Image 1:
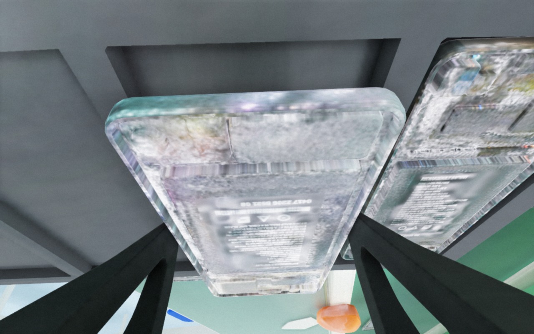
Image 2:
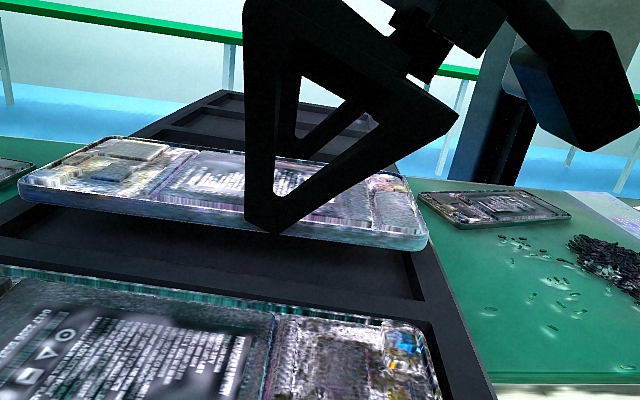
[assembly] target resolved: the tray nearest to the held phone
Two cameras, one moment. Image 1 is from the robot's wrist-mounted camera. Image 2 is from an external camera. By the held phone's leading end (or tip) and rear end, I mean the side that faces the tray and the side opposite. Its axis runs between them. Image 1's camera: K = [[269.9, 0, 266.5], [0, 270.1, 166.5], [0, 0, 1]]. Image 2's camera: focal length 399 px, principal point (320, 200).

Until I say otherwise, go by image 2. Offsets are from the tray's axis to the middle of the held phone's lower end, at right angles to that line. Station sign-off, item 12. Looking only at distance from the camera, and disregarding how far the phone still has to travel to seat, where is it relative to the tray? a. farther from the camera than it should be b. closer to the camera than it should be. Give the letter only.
b
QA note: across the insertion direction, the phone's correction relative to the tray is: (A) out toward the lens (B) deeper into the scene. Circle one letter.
B
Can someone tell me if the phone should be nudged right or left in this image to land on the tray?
It should be nudged left.
